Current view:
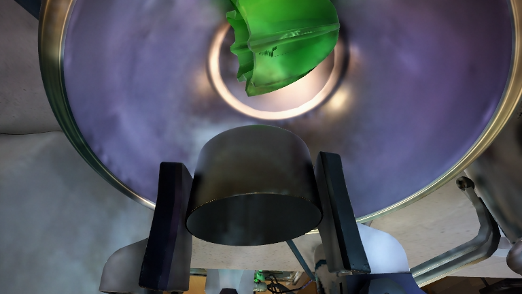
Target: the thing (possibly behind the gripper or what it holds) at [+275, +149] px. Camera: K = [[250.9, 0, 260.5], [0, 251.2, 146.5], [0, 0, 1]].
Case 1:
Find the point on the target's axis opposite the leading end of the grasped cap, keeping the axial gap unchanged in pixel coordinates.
(276, 186)

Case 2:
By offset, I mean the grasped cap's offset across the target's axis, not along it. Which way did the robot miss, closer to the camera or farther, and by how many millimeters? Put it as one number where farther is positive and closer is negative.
-17 mm

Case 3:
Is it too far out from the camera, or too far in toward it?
Too far in toward the camera, 17 mm.

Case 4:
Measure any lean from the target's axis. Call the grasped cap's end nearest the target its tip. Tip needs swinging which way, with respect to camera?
Away from the camera.

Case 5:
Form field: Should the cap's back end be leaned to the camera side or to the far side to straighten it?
The back end should be leaned 5° to the camera side.

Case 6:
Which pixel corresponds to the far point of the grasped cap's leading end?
(255, 186)

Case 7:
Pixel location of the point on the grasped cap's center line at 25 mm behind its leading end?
(257, 223)

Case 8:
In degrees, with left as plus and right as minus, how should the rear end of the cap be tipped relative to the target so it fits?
+5°

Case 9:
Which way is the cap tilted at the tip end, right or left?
Left

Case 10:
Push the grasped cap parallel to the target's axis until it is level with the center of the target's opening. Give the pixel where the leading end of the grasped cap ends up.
(255, 121)

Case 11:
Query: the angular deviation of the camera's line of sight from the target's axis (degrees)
47°

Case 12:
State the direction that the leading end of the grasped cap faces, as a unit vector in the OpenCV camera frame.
[-0.06, -0.78, 0.62]
